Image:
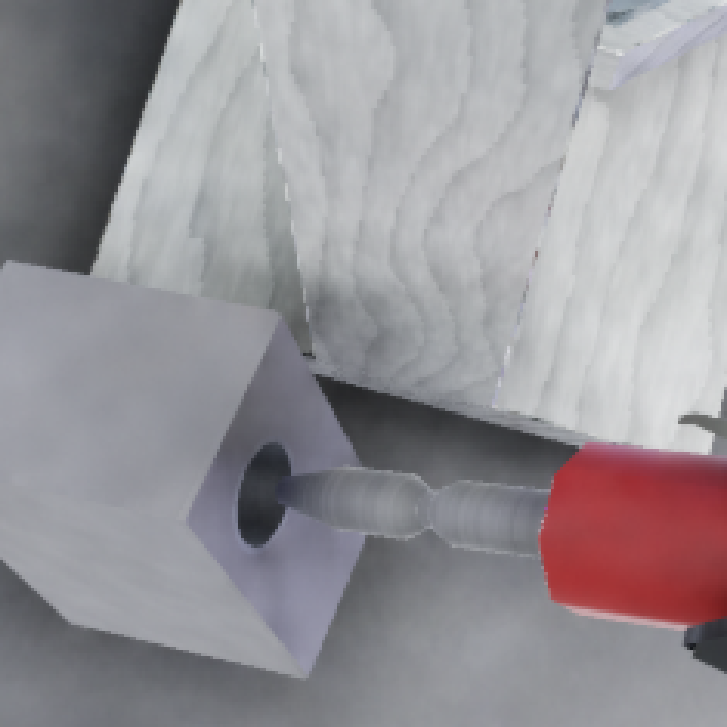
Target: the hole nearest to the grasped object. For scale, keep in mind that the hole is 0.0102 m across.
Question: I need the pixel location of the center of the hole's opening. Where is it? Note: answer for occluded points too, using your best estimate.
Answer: (265, 495)
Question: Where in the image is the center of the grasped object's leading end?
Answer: (283, 490)
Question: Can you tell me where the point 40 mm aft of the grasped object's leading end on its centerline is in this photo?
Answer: (662, 539)
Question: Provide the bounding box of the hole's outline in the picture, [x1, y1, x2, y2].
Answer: [237, 443, 291, 546]
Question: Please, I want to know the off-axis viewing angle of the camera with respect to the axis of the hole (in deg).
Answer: 63.3°
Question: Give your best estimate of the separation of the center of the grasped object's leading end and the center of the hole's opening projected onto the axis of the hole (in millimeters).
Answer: 2 mm
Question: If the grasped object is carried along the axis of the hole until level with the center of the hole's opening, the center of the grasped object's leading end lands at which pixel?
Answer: (266, 487)
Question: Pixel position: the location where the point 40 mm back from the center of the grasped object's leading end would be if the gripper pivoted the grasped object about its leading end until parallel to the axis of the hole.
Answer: (688, 577)
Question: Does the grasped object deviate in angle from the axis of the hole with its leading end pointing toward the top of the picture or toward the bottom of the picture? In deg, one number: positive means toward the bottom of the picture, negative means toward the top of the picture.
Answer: 3.8
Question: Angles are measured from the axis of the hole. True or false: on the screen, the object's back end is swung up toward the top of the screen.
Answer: True
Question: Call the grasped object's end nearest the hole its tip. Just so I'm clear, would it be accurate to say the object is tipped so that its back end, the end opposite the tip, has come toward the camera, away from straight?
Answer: Yes
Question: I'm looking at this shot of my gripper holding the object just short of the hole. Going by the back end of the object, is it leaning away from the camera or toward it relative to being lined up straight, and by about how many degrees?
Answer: Toward the camera, 13.1°
